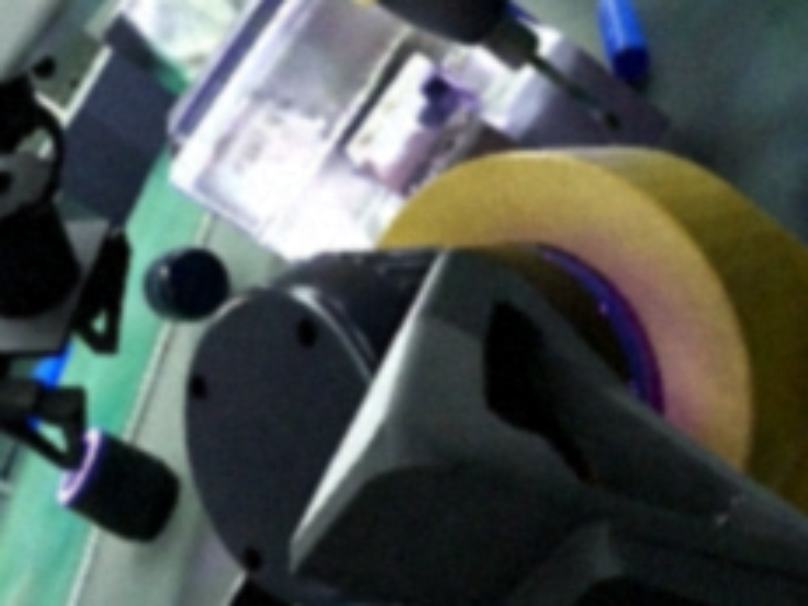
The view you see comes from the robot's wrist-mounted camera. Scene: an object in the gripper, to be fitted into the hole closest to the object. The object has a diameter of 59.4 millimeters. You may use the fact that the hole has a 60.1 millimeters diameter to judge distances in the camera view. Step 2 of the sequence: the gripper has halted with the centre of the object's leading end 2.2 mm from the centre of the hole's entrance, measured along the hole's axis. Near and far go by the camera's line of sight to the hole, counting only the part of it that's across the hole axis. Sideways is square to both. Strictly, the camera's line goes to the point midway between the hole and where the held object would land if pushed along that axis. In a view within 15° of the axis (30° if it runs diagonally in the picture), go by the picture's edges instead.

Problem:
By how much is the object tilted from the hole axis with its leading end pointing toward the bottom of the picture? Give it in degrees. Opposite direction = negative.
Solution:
+3
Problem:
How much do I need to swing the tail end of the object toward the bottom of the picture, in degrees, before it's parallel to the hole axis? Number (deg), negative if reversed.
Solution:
+3
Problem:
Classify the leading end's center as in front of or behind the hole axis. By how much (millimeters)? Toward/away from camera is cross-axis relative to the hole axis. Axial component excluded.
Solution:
1.2 mm in front
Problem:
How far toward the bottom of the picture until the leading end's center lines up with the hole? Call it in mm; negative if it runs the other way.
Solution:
+0.6
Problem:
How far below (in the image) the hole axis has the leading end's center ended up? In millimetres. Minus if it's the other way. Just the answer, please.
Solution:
-0.6
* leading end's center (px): [524, 389]
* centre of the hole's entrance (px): [527, 391]
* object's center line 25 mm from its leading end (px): [443, 411]
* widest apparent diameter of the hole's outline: 299 px
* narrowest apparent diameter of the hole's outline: 245 px
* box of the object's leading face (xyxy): [414, 245, 653, 529]
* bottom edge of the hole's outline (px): [583, 529]
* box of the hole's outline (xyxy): [409, 241, 663, 533]
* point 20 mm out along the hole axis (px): [467, 414]
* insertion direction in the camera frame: [0.55, 0.00, 0.83]
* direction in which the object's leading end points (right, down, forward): [0.58, 0.05, 0.81]
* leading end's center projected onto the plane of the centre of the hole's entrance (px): [530, 386]
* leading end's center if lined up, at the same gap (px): [521, 393]
